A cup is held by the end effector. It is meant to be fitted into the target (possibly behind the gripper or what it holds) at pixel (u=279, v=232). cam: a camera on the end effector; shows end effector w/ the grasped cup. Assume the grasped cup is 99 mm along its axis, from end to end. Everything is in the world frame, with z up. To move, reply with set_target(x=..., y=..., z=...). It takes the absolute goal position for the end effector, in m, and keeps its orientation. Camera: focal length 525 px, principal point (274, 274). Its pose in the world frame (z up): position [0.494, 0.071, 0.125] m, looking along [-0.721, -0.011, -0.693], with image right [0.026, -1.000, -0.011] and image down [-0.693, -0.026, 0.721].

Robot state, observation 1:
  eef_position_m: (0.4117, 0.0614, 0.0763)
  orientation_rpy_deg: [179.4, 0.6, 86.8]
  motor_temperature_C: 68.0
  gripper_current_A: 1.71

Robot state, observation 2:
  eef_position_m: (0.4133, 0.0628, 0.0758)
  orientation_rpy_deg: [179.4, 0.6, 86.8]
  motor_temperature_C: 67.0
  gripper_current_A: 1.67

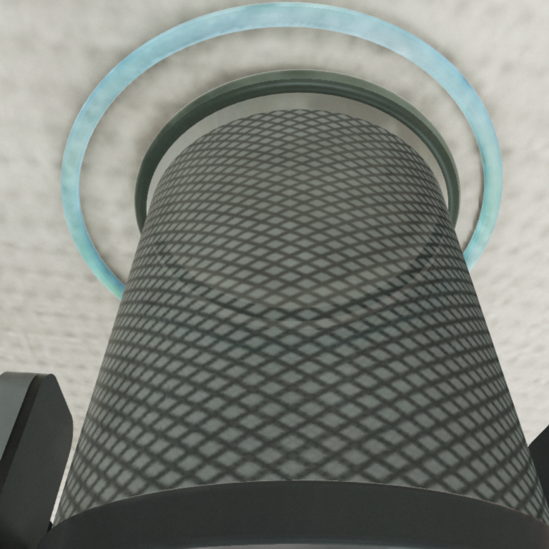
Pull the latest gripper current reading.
1.67 A
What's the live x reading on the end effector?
0.4133
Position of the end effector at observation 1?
(0.4117, 0.0614, 0.0763)
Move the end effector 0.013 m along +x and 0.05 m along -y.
set_target(x=0.4263, y=0.0128, z=0.0758)
